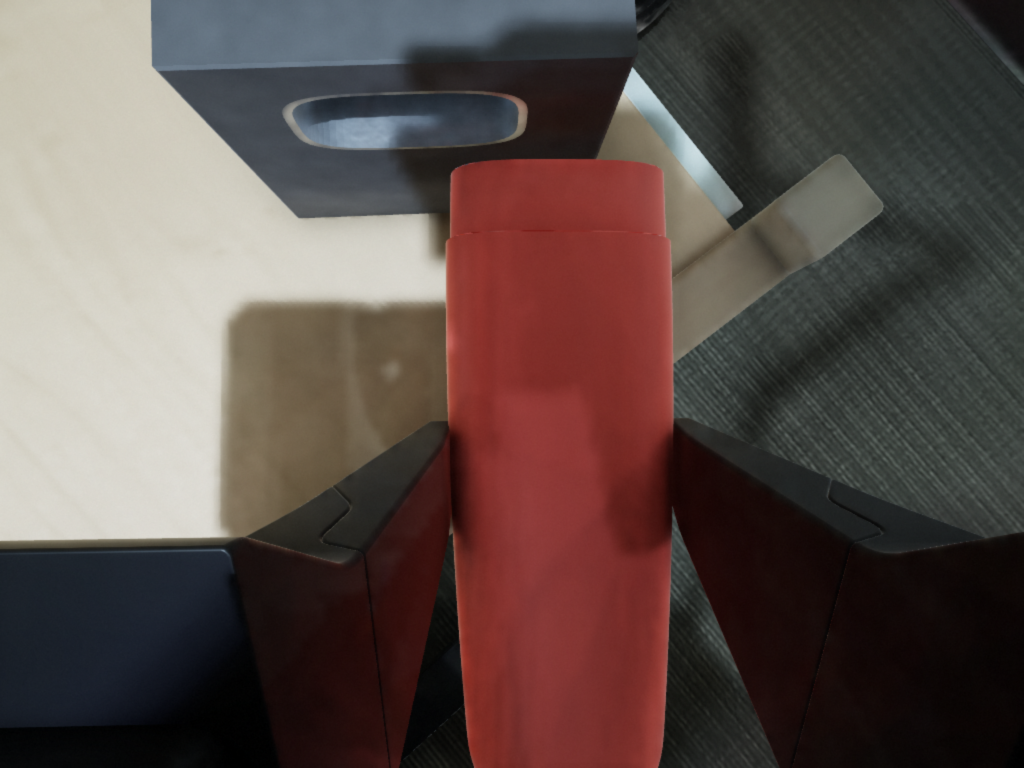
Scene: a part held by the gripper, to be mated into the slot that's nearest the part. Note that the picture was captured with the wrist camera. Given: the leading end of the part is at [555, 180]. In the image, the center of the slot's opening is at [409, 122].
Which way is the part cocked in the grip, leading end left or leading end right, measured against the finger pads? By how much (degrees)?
0°
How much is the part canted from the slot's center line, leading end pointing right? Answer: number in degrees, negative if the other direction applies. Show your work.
Leading end at [555, 180]
50 mm back along its center line: [558, 437]
If it were straight, that would be at [570, 436]
The difference has a component of 12.5 px left
At about 5.28 px/mm, that's 12.5 / 5.28 = 2.4 mm
Its back end leans asin(2.4 / 50) = 3° that way, so its leading end points right
Answer: 3
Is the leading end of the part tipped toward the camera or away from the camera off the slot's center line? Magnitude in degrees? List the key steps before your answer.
Leading end at [555, 180]
50 mm back along its center line: [558, 437]
If it were straight, that would be at [570, 436]
The difference has a component of 1.0 px toward the camera
At about 0.65 px/mm, that's 1.0 / 0.65 = 1.5 mm
Its back end leans asin(1.5 / 50) = 2° that way, so its leading end points away from the camera
Answer: away, 2°
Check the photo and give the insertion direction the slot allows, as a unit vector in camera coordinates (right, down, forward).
[-0.05, -1.00, 0.06]
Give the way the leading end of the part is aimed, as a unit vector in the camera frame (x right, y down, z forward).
[0.00, -1.00, 0.09]
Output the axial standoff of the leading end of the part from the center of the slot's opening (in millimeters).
13.1 mm
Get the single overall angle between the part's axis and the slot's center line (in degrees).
3°
